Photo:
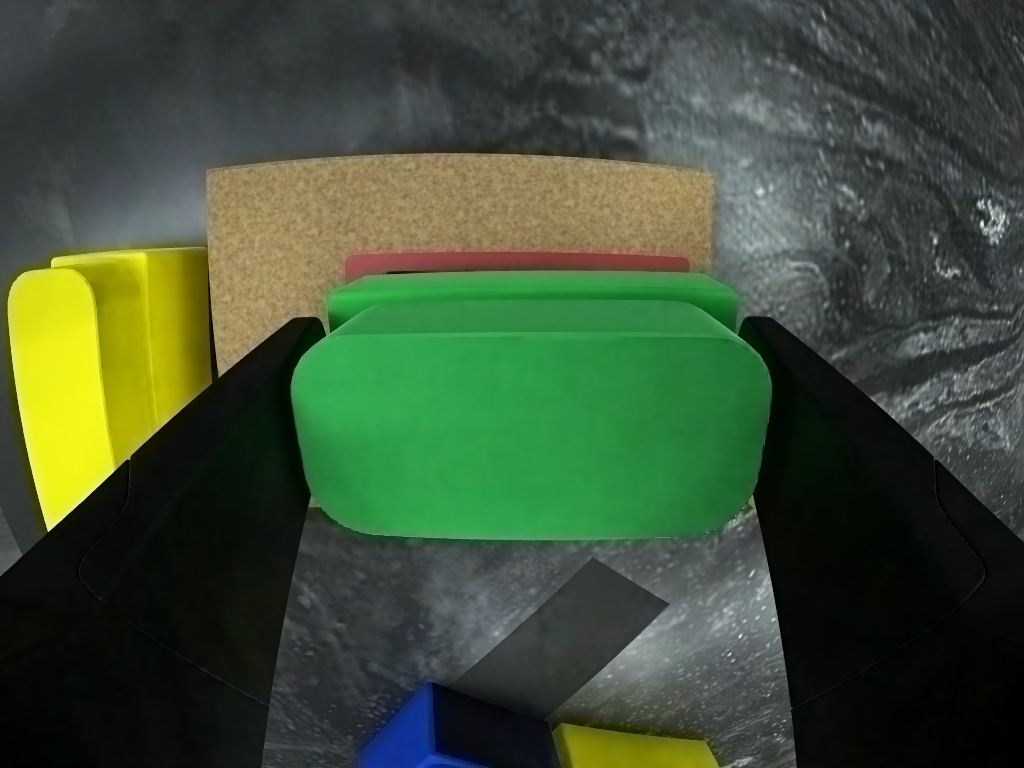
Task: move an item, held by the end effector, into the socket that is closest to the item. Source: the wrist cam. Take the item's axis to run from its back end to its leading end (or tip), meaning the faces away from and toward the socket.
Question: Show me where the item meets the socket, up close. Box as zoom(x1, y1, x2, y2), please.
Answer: zoom(140, 10, 720, 590)
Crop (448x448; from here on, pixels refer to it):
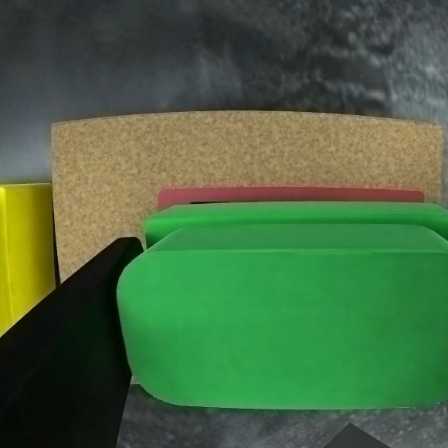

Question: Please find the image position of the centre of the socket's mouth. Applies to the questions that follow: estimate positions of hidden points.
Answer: [297, 256]

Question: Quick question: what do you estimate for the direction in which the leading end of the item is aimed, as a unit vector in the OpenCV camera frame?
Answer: [0.05, -0.34, 0.94]

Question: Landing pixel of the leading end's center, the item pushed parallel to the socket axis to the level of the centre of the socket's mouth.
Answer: [289, 249]

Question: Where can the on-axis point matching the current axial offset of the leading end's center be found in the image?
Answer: [313, 274]

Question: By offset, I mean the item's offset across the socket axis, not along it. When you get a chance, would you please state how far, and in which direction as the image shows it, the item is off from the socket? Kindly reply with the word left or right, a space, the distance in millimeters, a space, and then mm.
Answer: left 2 mm

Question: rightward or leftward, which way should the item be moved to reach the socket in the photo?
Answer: rightward

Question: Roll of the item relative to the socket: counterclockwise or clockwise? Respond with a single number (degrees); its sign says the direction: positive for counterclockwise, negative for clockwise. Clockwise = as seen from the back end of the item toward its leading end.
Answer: 2

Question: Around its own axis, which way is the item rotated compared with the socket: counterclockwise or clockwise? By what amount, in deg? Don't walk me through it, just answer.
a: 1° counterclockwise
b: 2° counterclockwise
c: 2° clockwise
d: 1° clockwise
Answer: b

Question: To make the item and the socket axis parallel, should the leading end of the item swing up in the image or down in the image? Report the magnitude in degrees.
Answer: Down, 4°

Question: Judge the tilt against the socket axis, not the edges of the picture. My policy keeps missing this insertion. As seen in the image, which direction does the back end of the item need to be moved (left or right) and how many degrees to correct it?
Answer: Right, 11 degrees

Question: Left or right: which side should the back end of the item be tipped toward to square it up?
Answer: Right

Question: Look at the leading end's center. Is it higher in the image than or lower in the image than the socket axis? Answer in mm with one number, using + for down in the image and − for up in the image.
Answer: -2
